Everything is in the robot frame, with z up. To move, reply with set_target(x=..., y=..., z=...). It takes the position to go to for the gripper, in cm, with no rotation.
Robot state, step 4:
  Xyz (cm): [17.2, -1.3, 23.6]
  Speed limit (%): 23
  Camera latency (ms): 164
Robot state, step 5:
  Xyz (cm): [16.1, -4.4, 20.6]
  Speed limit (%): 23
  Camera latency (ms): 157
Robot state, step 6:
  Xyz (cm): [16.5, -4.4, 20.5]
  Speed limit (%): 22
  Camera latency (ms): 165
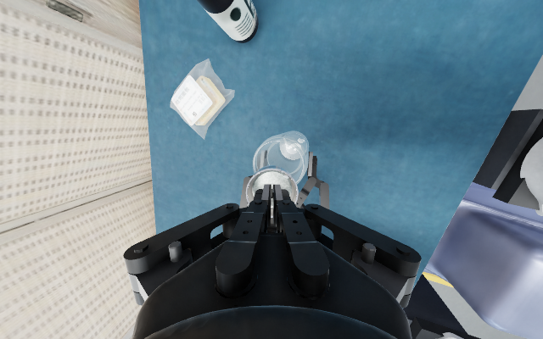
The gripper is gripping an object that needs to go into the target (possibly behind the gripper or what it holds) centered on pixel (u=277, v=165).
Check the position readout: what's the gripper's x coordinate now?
16.5

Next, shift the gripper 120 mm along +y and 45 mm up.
set_target(x=16.5, y=7.6, z=25.0)
